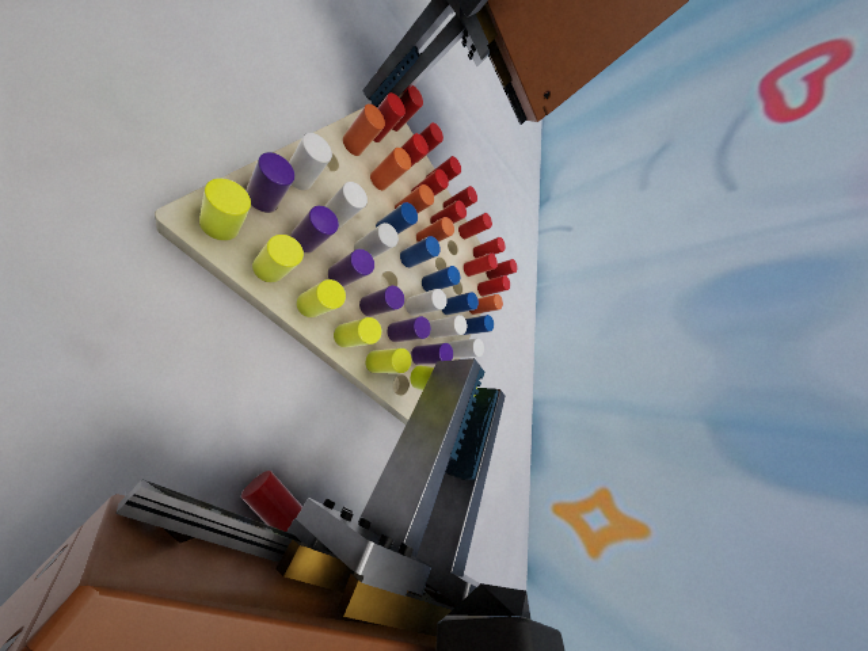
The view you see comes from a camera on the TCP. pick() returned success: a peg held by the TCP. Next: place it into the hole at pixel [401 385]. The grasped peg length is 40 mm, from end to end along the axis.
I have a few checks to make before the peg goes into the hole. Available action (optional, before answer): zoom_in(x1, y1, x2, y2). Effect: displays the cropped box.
zoom_in(350, 320, 490, 460)
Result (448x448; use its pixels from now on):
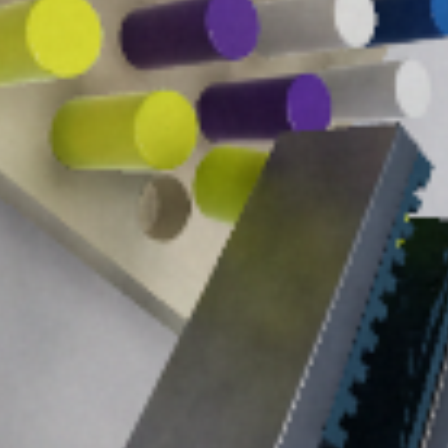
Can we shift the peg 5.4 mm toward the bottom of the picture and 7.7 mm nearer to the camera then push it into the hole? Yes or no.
No. That move goes the wrong way. Tilt the peg's tail end 7° toward the top of the picture and 4° further from the camera, pivoting on its leading end. Move the peg 5.4 mm toward the bottom of the picture and 7.7 mm further from the camera. Then guide it straight in.
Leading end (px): (222, 183)
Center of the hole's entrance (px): (165, 208)
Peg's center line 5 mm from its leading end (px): (238, 186)
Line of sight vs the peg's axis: 37°
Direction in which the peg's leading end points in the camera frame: [-0.64, 0.02, 0.77]
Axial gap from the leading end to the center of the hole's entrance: 27.4 mm
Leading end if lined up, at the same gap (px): (251, 213)
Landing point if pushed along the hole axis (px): (137, 181)
